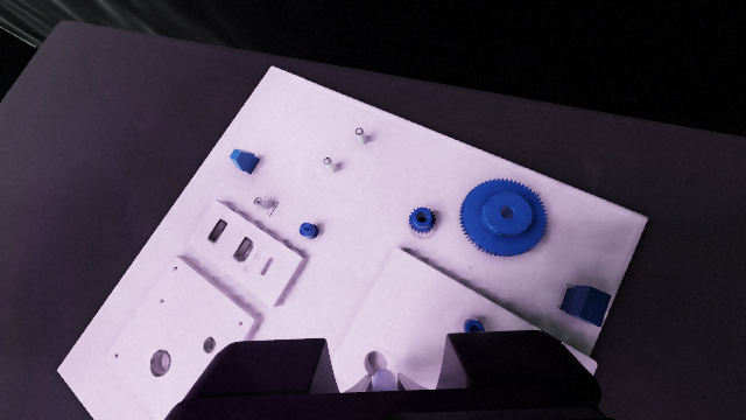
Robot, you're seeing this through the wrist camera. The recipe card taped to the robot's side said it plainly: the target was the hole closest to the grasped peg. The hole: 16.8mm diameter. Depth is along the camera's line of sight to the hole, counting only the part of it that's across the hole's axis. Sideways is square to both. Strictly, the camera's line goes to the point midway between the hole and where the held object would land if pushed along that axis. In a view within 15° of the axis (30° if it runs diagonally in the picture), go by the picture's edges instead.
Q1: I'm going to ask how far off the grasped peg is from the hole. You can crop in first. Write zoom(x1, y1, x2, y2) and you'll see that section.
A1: zoom(310, 300, 430, 420)
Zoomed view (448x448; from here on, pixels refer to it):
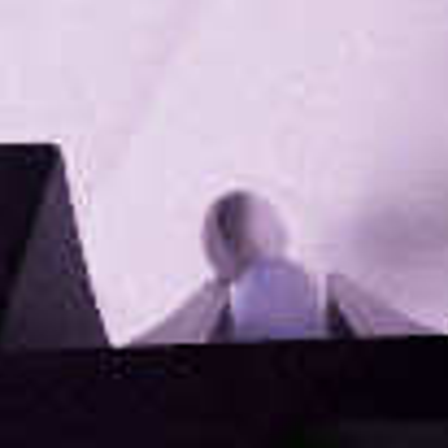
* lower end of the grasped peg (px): (277, 311)
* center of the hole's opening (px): (244, 238)
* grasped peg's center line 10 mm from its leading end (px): (279, 328)
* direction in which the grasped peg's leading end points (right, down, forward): [0.03, 0.38, 0.92]
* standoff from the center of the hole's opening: 24 mm
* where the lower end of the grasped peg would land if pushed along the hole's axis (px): (295, 256)
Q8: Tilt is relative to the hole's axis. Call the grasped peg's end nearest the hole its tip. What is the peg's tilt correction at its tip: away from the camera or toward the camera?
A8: The tip needs 11° toward the camera.
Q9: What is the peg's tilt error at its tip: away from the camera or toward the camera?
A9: The tip is off by 11° away from the camera.
